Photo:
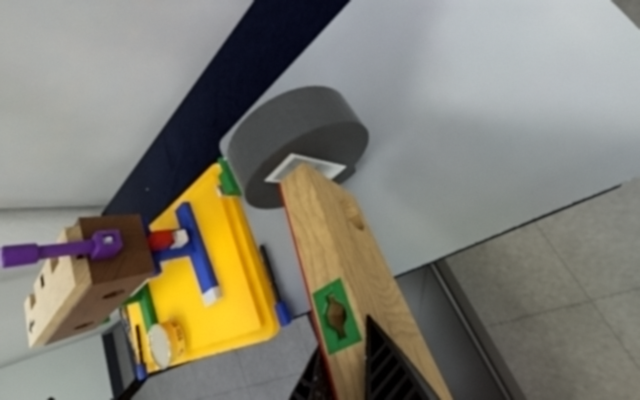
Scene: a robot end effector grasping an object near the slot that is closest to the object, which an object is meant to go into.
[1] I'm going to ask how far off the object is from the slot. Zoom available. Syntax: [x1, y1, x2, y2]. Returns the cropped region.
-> [160, 120, 420, 380]
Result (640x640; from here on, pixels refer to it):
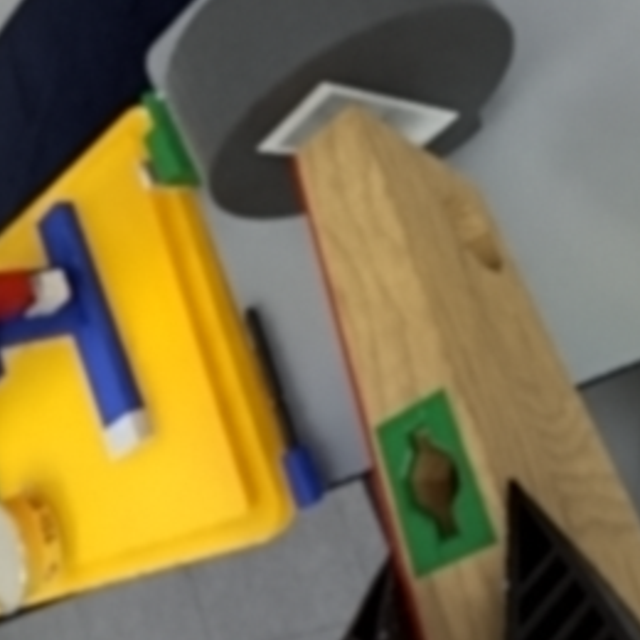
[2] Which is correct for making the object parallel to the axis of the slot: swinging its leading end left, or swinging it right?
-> Left
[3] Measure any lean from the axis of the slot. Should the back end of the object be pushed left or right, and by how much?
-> Right, 7°
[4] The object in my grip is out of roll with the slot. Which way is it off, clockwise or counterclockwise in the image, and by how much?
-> Clockwise, by 6°.
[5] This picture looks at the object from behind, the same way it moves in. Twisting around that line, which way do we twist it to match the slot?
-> Counterclockwise.
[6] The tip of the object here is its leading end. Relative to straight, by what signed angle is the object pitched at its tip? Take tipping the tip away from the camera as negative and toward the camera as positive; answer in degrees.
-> -19°
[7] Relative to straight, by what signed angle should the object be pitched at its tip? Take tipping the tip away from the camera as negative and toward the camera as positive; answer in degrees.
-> +19°
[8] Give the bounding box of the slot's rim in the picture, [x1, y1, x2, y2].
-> [275, 91, 447, 157]
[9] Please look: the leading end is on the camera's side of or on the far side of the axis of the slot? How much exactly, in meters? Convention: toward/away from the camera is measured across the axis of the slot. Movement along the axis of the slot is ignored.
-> 0.0036 m to the camera's side
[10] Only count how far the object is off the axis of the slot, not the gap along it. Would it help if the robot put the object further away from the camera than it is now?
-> Yes
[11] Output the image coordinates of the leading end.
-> [393, 172]
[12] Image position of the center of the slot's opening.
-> [370, 129]
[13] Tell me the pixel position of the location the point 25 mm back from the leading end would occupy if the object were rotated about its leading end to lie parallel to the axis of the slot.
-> [431, 236]
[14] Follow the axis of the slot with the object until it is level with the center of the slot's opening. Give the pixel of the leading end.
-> [367, 126]
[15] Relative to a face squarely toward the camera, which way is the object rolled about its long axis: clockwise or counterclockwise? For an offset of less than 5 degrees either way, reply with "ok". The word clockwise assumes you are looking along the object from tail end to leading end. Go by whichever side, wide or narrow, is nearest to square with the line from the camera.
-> Counterclockwise
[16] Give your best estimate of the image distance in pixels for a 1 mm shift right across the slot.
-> 2.9
